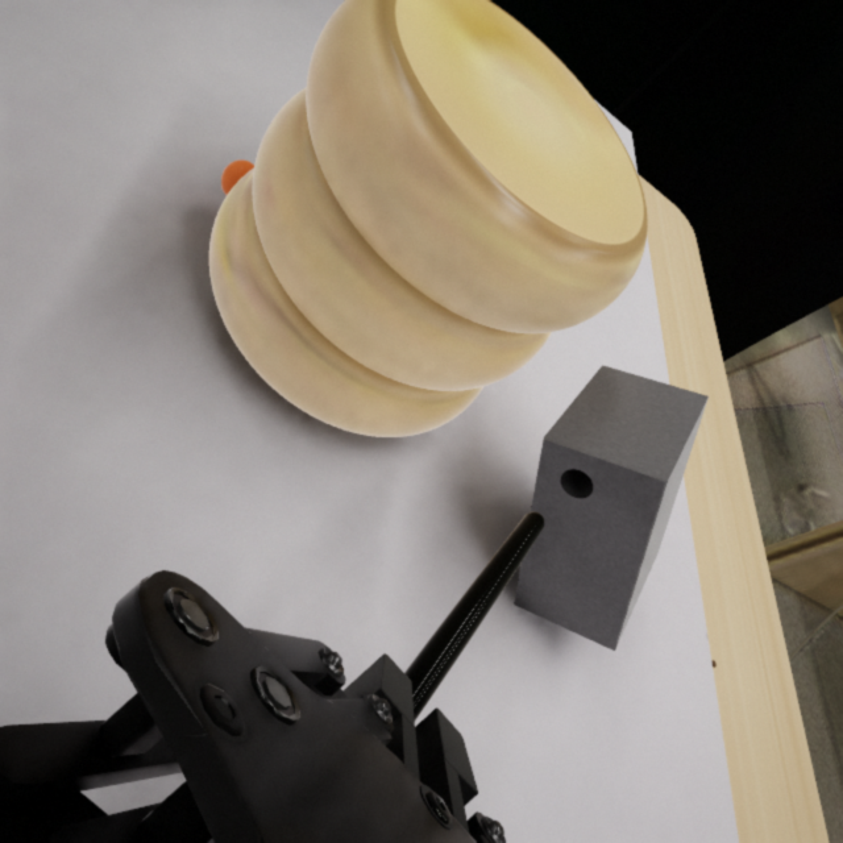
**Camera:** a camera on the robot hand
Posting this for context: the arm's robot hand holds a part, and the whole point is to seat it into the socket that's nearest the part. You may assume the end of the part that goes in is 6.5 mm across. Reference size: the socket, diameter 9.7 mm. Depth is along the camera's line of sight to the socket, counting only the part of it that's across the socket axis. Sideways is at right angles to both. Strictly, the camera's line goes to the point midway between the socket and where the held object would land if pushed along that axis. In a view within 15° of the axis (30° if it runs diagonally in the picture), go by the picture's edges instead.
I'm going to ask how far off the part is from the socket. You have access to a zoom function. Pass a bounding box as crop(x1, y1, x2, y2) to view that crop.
crop(440, 410, 660, 630)
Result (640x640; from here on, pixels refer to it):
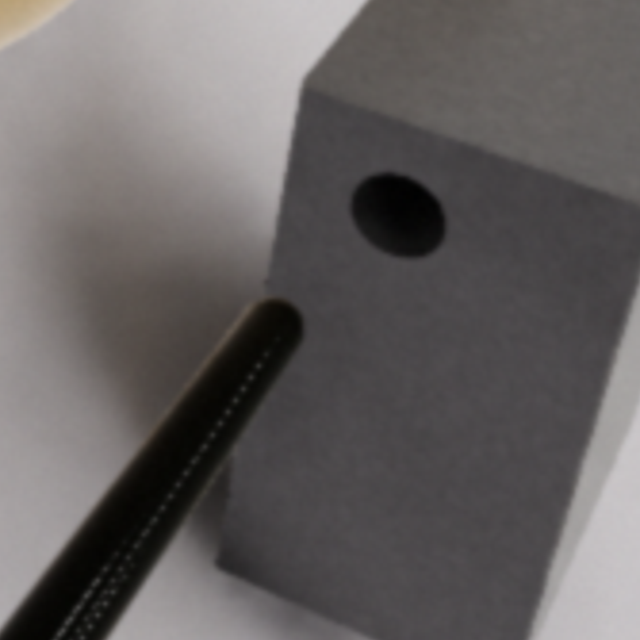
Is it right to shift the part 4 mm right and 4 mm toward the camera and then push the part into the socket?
Not yet. That move goes the wrong way. Move the part 4 mm right and 4 mm away from the camera. Then push it straight in.
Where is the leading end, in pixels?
(285, 311)
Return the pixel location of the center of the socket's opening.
(397, 216)
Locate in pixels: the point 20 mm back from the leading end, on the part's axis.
(190, 445)
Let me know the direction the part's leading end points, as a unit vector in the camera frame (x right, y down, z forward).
[0.51, -0.44, 0.74]
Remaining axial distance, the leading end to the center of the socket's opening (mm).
25 mm
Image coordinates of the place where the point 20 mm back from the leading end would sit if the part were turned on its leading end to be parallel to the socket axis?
(190, 447)
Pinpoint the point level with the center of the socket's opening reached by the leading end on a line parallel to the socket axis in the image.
(384, 170)
